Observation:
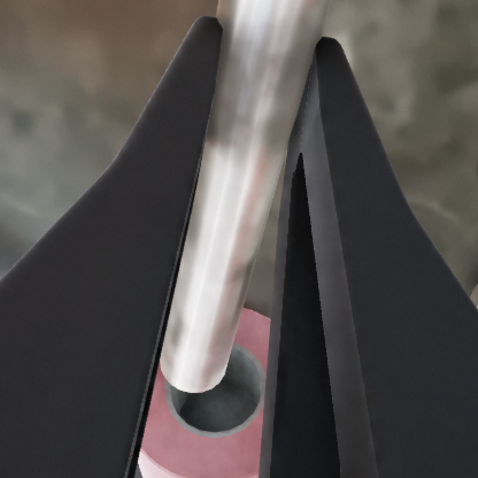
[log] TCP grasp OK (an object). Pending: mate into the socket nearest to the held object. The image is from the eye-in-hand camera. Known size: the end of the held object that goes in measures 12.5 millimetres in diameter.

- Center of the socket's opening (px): [216, 387]
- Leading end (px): [192, 367]
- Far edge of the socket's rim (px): [210, 345]
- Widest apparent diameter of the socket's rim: 92 px
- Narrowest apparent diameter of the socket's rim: 86 px
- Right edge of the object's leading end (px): [224, 365]
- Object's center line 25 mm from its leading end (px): [210, 288]
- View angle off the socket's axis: 24°
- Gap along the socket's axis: 8 mm
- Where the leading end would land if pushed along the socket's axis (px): [194, 385]
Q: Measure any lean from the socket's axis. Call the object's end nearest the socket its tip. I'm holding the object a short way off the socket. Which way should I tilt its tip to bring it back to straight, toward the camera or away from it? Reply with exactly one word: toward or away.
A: away
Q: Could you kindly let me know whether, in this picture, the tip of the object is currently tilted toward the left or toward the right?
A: The tip is tilted toward the left.
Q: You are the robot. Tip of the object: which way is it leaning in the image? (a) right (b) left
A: b
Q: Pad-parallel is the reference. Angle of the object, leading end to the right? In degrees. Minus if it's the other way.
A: 0
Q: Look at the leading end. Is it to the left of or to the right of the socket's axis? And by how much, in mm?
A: 4 mm left
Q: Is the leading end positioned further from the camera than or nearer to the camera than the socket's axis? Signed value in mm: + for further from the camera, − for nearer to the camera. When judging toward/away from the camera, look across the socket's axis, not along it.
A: 1
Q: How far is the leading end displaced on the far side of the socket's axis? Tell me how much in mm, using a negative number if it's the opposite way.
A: 1
